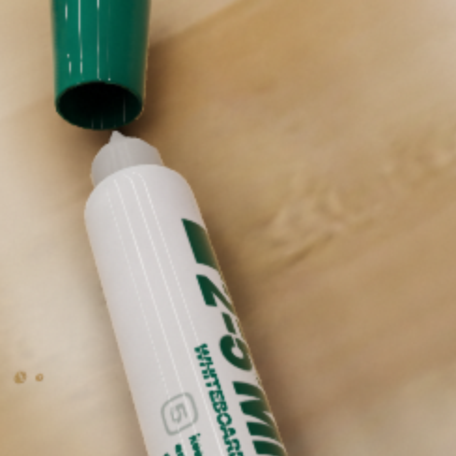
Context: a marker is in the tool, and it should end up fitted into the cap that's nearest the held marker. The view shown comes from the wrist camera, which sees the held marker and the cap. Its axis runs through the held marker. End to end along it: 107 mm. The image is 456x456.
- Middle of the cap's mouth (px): (99, 106)
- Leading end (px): (115, 133)
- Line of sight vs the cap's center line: 56°
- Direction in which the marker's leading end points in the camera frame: [-0.24, -0.75, 0.62]
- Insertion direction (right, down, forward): [-0.01, -0.88, 0.47]
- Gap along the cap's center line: 0.5 cm
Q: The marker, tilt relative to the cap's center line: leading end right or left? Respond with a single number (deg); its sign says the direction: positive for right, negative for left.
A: -13
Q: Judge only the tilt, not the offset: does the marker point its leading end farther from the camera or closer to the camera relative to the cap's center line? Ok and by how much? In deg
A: Farther, 12°
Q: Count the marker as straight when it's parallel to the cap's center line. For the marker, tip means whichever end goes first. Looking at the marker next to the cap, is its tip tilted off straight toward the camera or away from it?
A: Its tip is tilted off away from the camera.
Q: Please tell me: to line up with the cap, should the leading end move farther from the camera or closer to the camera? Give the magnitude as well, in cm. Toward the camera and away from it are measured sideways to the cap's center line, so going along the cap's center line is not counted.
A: 0.0 cm
